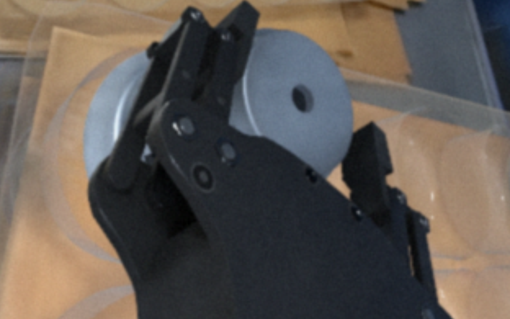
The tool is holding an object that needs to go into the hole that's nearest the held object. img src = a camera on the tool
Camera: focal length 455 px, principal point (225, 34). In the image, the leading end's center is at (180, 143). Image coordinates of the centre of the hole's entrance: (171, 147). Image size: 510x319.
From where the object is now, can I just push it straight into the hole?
No. Shift the object 4.5 mm closer to the camera. Then slide it straight in.
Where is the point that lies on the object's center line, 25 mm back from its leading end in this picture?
(209, 132)
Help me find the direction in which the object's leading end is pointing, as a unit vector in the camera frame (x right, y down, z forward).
[-0.56, 0.36, 0.75]
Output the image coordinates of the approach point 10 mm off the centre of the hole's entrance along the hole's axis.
(181, 143)
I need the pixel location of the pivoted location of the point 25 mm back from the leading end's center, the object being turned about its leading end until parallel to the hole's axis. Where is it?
(208, 133)
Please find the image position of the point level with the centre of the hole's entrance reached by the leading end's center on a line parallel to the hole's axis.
(179, 143)
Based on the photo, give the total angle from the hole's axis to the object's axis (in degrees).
1
